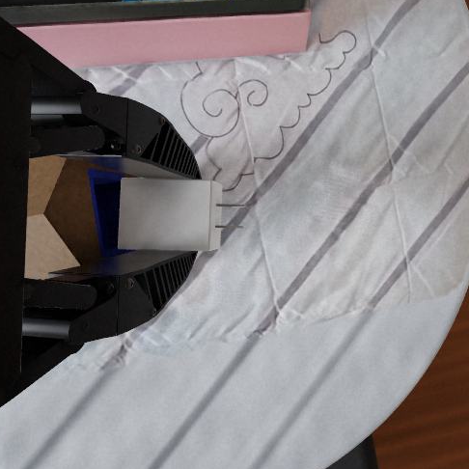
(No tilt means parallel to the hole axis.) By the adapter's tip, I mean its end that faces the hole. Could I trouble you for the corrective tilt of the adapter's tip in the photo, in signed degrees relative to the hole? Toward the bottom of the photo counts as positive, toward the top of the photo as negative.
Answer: +12°
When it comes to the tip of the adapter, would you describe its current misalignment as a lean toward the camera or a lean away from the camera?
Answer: Toward
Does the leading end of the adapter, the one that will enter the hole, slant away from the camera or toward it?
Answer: toward
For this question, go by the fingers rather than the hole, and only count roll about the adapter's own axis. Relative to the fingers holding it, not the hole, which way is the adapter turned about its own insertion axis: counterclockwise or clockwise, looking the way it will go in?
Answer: Clockwise
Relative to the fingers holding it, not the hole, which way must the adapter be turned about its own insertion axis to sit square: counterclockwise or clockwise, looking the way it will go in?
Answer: Counterclockwise
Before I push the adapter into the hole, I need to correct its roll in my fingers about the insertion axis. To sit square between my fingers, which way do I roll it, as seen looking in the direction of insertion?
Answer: Counterclockwise
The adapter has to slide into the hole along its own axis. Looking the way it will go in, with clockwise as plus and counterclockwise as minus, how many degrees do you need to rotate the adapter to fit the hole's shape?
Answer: -2°
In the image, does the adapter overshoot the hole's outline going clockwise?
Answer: Yes.
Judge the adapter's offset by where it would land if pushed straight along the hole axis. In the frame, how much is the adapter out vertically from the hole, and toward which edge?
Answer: 1.9 mm, toward the bottom edge
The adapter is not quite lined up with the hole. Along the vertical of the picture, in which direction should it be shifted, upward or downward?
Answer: Upward
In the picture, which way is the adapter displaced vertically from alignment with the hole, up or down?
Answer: Down
